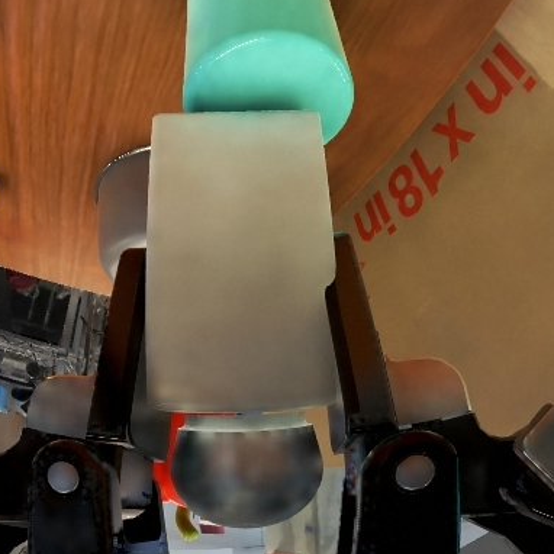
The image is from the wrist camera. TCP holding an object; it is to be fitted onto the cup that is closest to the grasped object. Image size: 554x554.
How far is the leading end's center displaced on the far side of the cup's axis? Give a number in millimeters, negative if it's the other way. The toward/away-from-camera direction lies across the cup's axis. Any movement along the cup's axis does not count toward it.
13.4
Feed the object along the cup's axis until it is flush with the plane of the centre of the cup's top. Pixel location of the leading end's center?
(236, 153)
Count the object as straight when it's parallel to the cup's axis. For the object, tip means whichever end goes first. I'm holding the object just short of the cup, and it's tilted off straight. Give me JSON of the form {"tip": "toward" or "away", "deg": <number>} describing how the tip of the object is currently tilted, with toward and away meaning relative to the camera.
{"tip": "toward", "deg": 3.7}
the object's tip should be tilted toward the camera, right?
no
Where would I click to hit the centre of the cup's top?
(270, 110)
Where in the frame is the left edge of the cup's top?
(184, 115)
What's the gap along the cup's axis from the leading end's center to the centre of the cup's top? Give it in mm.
2.4 mm
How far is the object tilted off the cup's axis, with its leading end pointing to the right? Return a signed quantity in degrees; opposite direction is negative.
-0.6
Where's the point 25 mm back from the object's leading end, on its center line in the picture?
(239, 256)
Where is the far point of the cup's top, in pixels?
(270, 166)
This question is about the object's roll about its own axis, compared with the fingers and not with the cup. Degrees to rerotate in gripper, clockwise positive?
-5.9°
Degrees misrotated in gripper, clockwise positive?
+5.9°
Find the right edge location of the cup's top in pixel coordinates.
(354, 105)
